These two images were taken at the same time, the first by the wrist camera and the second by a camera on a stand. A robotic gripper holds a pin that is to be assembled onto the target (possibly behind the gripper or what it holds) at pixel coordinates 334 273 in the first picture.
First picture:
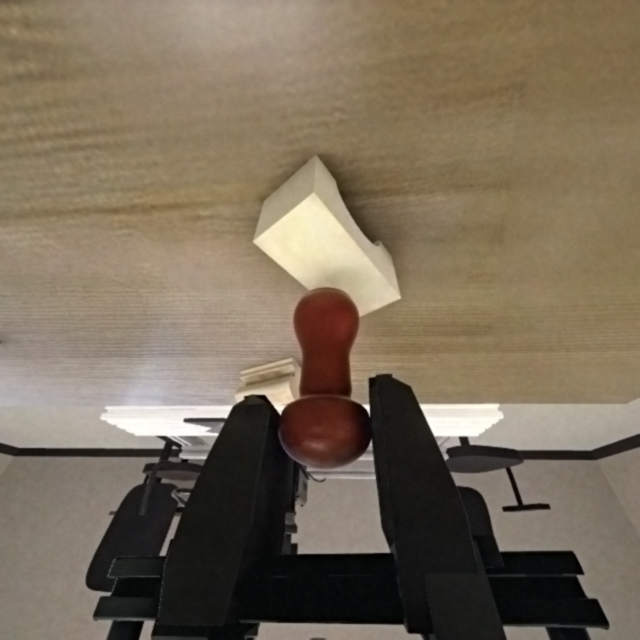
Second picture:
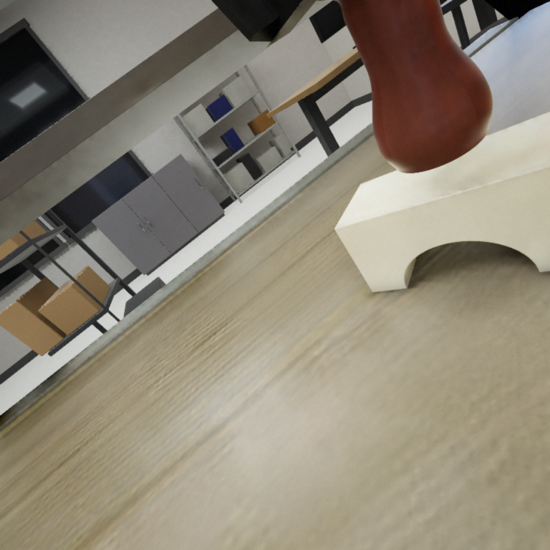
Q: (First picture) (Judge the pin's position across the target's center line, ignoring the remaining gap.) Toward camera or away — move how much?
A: 8 mm toward the camera.

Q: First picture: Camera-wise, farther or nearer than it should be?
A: Farther

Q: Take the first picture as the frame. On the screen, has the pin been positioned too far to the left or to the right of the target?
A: It has been positioned too far to the left.

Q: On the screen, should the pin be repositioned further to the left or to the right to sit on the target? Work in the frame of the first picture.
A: It should be repositioned further to the right.

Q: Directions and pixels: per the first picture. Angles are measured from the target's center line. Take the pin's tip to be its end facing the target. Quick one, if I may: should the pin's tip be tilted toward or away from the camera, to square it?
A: Away
